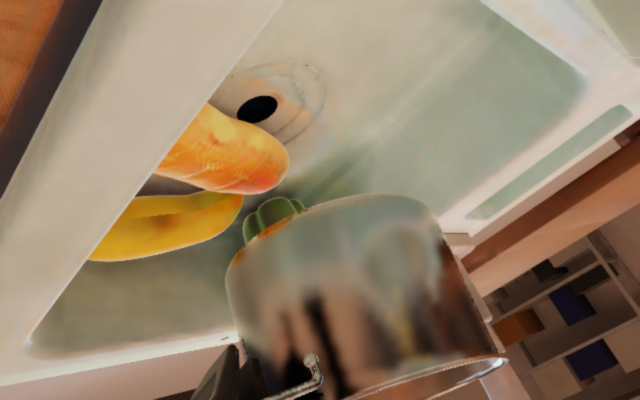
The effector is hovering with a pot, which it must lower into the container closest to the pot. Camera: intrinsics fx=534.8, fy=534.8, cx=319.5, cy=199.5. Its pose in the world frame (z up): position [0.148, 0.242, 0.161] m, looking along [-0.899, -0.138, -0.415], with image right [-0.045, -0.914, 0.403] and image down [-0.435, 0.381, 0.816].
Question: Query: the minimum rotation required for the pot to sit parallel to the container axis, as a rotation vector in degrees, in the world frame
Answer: [6, -2, 0]

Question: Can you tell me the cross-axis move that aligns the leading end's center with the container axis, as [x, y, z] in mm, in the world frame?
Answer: [16.8, 2.1, 0.0]

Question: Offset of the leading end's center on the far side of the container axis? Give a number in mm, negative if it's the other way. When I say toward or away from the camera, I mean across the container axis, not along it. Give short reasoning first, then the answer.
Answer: Leading end at (329, 246), container at (317, 222)
Gap along the axis ≈ 4.8 mm
Pushed straight in, it lands at (324, 236)
Its miss has a component of 15.3 px further from the camera
Scale that way ≈ 0.91 px/mm
Offset = 15.3 / 0.91 = 16.8 mm
=> 16.8

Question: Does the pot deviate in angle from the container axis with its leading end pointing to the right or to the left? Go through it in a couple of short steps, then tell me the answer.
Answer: Leading end at (329, 246)
50 mm back along its center line: (369, 364)
If it were straight, that would be at (383, 359)
The difference has a component of 14.1 px to the left
At about 2.67 px/mm, that's 14.1 / 2.67 = 5.3 mm
Its tail end leans asin(5.3 / 50) = 6° that way, so its leading end points to the right
=> right

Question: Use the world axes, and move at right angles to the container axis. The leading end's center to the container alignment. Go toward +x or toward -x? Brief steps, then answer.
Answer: Move to the right ≈ 0.1 mm, along [0.13, -0.99, 0.00]
Move further from the camera ≈ -16.9 mm, along [-0.99, -0.13, 0.00]
x: 0.1 × 0.13 + -16.9 × -0.99 = 16.7 mm
=> +x

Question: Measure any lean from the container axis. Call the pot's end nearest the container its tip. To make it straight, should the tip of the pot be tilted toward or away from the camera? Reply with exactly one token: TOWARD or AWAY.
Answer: TOWARD

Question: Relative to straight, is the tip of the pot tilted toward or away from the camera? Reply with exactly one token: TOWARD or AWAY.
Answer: AWAY

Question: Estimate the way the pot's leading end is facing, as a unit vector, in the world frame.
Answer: [-0.03, -0.11, -0.99]

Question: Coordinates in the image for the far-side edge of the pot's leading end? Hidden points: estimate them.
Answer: (343, 276)

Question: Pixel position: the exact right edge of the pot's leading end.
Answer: (425, 211)

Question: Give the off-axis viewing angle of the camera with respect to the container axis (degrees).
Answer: 68 degrees

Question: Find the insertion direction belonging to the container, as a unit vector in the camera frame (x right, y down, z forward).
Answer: [-0.40, -0.82, 0.41]
